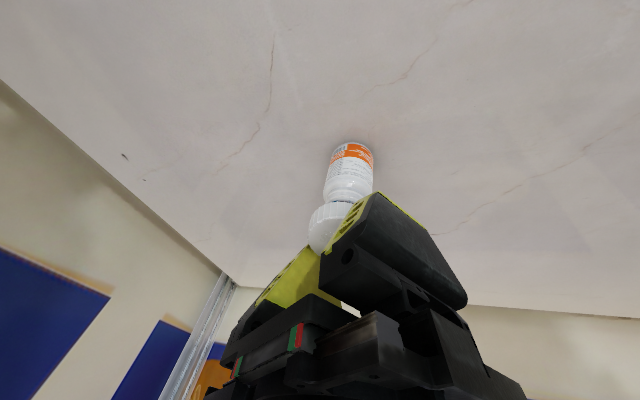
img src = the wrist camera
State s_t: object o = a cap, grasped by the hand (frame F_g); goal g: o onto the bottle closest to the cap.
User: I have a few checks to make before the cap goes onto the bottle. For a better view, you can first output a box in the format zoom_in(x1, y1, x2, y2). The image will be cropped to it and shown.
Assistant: zoom_in(260, 110, 420, 270)
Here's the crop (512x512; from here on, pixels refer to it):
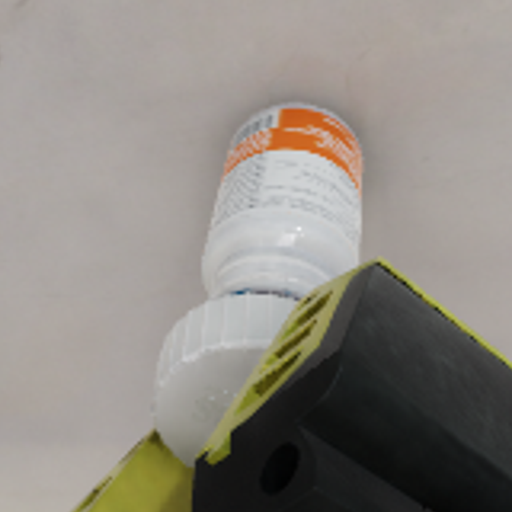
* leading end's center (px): [256, 369]
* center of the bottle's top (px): [270, 336]
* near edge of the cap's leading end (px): [265, 292]
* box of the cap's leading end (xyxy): [160, 291, 355, 437]
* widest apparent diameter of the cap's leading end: 195 px
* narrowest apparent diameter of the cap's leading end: 144 px
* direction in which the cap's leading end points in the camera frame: [0.10, -0.59, 0.80]
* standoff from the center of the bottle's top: 26.9 mm
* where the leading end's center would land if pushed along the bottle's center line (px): [269, 280]
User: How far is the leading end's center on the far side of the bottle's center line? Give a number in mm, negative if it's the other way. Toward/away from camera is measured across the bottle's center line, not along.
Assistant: -21.2
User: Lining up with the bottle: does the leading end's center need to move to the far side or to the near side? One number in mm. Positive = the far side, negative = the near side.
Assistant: 21.2
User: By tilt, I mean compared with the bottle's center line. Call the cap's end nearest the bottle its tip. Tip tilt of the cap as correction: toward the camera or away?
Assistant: As correction, the tip should be tilted 11° toward the camera.
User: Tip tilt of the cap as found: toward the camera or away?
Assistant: As found, the tip is tilted 11° away from the camera.
